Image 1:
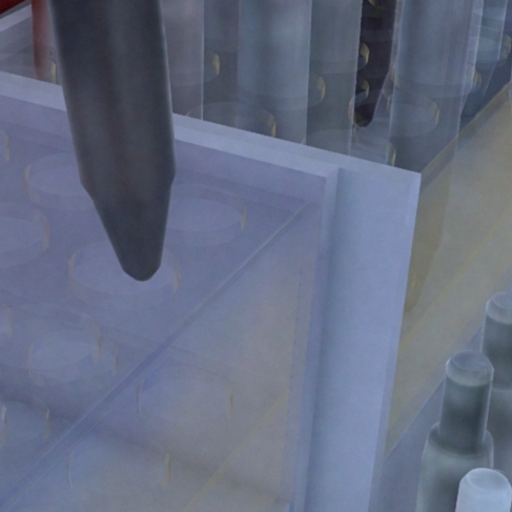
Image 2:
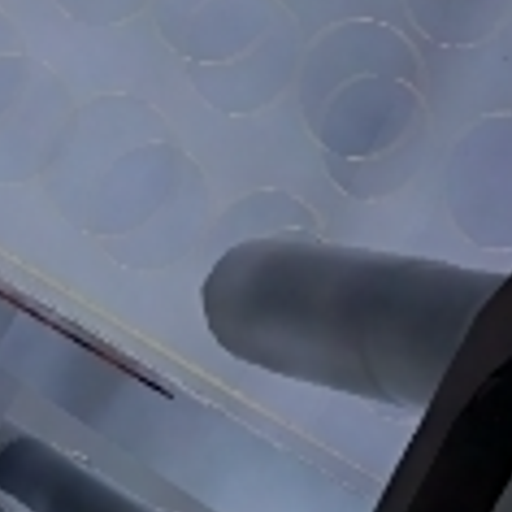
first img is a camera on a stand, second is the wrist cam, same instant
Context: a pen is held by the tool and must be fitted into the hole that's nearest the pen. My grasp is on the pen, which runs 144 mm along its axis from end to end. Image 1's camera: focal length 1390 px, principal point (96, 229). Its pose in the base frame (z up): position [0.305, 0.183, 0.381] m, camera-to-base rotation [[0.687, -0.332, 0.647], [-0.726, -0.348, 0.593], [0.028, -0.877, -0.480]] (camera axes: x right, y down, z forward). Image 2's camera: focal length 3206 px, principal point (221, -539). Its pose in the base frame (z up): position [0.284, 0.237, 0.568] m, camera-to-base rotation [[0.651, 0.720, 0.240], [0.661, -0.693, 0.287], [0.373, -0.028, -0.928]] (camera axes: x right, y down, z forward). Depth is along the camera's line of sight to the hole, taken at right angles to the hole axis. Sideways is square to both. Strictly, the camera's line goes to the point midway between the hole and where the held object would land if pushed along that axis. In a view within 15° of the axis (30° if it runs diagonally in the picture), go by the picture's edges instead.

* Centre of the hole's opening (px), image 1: (123, 266)
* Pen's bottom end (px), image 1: (142, 274)
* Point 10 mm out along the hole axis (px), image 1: (127, 187)
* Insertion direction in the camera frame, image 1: [-0.03, 0.88, 0.48]
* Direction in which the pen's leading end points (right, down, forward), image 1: [0.13, 0.80, 0.58]
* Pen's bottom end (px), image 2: (220, 292)
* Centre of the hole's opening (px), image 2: (267, 262)
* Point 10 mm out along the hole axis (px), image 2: (312, 286)
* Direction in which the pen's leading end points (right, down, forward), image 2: [-0.26, 0.19, 0.95]
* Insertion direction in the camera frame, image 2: [-0.37, 0.03, 0.93]
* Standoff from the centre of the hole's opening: 2.2 mm
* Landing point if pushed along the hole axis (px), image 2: (211, 286)
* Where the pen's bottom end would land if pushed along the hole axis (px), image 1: (141, 291)

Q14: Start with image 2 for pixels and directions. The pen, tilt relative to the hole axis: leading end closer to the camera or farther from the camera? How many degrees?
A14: 10° farther

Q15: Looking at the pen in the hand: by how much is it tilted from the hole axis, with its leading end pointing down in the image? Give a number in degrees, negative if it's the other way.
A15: 5

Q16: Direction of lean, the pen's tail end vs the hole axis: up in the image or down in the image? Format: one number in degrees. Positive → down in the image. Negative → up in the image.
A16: -5

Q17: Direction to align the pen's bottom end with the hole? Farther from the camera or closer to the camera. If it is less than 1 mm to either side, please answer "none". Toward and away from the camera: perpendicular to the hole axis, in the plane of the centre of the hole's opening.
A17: Farther

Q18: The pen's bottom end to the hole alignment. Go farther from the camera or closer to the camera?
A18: Farther

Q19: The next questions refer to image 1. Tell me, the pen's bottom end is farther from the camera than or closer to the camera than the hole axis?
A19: Closer

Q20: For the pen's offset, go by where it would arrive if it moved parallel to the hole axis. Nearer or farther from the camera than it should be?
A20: nearer
